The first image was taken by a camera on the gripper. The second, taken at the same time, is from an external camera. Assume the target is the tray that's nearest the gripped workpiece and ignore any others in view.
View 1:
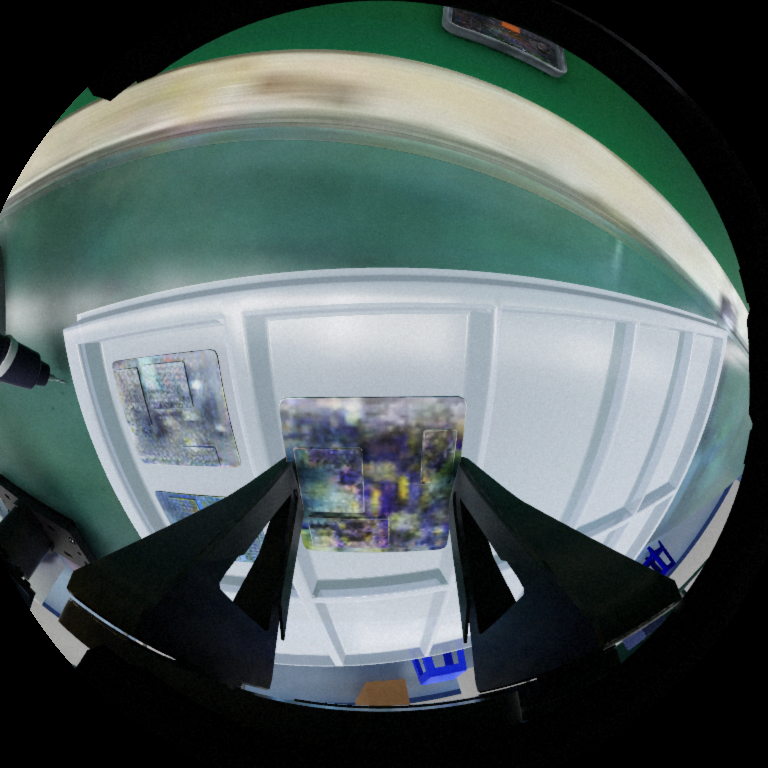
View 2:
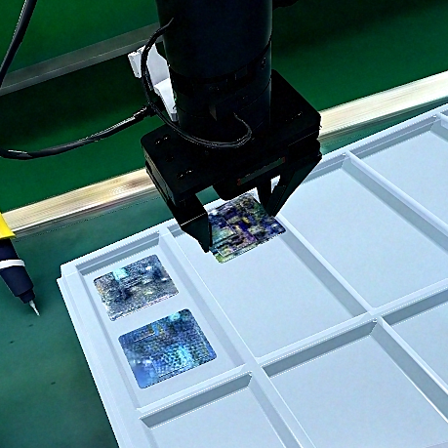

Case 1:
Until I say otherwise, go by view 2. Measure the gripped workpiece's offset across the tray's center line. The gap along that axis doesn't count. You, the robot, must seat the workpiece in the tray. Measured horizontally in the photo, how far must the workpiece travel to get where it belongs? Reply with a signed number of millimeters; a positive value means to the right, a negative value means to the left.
+15.9 mm

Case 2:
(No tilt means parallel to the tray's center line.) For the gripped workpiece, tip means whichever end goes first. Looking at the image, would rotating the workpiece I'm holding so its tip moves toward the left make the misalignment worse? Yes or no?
No

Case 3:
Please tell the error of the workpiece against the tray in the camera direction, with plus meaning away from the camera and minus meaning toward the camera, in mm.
+23.2 mm

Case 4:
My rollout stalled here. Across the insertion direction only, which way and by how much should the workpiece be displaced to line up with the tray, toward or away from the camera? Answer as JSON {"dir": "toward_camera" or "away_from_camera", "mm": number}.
{"dir": "toward_camera", "mm": 23.2}

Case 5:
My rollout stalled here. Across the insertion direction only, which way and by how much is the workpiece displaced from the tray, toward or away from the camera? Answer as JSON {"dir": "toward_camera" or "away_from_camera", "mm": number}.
{"dir": "away_from_camera", "mm": 23.2}
